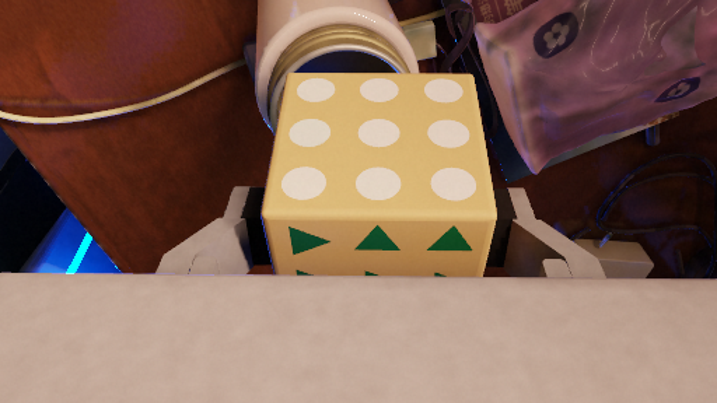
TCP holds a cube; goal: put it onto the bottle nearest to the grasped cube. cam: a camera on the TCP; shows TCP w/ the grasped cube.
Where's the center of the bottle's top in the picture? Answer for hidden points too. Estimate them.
[344, 116]
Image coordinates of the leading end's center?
[378, 140]
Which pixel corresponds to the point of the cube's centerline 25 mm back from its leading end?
[377, 194]
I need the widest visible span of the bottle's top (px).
148
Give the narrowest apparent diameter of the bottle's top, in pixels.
131
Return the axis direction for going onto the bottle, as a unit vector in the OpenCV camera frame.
[-0.13, -0.60, 0.79]
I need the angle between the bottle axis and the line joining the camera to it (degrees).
29.0
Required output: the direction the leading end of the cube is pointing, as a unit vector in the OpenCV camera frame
[0.03, -0.75, 0.66]
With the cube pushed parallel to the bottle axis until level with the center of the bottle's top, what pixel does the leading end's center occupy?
[370, 114]
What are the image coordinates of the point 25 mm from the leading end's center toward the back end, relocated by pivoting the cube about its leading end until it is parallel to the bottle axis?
[391, 181]
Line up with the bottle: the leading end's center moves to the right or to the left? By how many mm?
9.2 mm left
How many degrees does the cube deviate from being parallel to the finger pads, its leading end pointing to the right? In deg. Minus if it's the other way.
0.3
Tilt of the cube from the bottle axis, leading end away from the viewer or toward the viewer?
Toward
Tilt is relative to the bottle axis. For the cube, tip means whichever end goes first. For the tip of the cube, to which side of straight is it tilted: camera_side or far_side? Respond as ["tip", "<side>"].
["tip", "camera_side"]
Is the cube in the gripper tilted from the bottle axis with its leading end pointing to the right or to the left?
Right
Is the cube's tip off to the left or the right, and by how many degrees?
The right, 11.4°
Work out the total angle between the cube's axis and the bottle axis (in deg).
14.9
